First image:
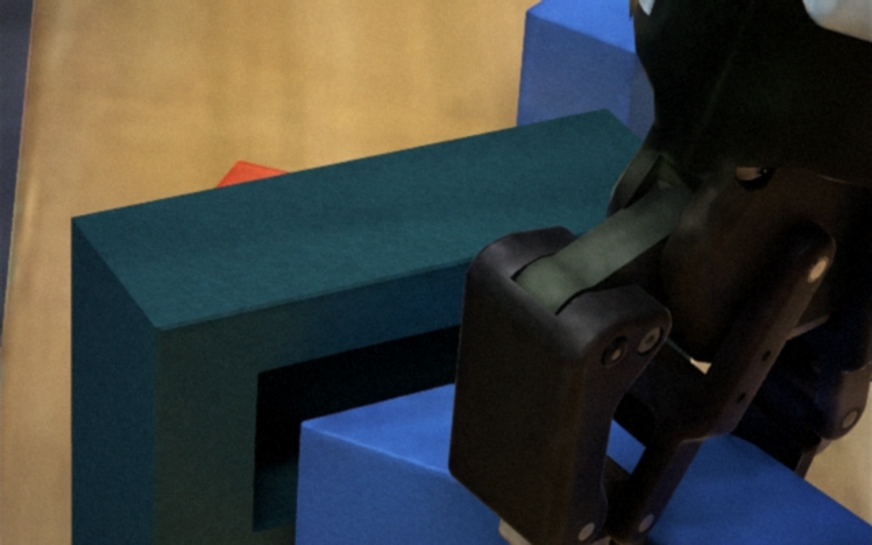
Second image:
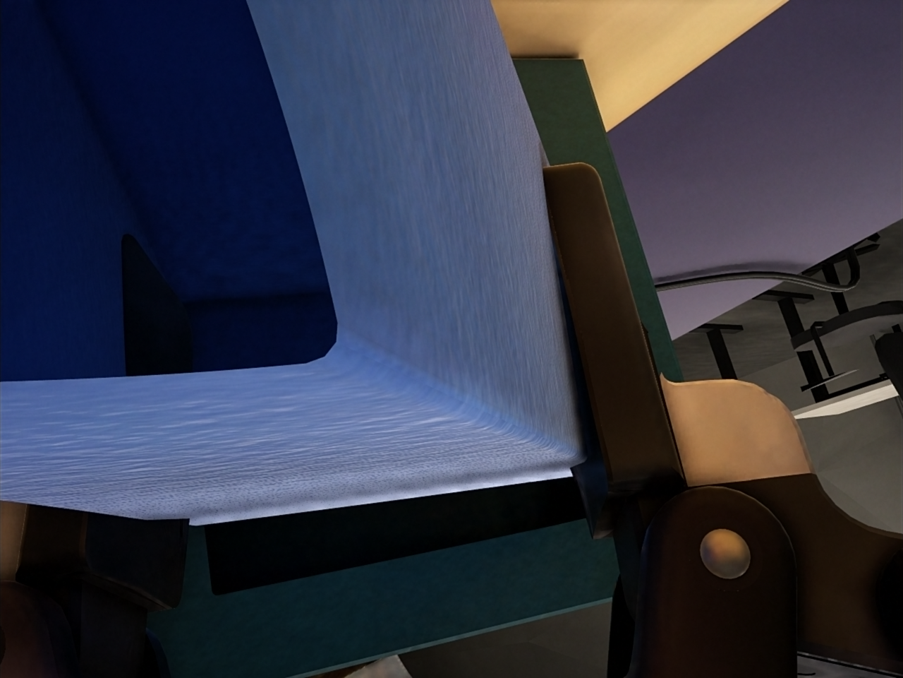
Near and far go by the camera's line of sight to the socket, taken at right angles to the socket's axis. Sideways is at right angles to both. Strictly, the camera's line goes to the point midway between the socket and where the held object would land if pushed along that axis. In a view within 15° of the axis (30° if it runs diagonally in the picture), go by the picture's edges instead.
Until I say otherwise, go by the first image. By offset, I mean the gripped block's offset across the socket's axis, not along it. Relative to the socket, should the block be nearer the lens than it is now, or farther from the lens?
Nearer
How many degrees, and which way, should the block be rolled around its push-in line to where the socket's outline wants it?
3° counterclockwise.
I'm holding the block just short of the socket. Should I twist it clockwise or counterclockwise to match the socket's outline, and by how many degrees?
Counterclockwise, 3 degrees.
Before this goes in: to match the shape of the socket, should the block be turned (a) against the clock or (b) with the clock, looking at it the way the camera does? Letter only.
a
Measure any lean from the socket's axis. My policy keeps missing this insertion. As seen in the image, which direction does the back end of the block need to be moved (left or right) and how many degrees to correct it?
Left, 8 degrees
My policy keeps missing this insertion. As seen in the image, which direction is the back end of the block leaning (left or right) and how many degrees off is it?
Right, 8 degrees
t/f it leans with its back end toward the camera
true
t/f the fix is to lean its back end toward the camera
false
